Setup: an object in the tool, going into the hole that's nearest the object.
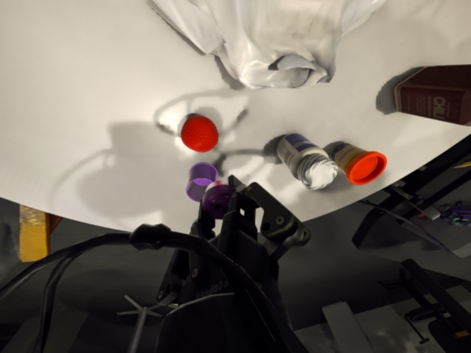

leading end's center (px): (221, 192)
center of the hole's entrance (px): (201, 190)
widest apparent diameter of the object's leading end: 32 px
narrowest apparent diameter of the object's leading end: 23 px
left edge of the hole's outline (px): (186, 190)
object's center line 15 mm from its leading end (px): (222, 200)
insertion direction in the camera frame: [-0.10, -0.55, 0.83]
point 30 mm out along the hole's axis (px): (200, 205)
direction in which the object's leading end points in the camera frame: [-0.16, -0.59, 0.79]
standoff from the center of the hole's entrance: 21.1 mm
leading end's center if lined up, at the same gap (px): (200, 201)
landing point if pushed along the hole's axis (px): (220, 182)
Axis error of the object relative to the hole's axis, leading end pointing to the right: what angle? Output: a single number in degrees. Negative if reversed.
-4
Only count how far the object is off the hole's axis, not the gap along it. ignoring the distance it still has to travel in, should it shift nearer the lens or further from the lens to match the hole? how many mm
further from the lens, 14.9 mm
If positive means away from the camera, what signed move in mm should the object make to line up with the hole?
+14.9 mm
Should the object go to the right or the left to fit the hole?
It should go to the left.
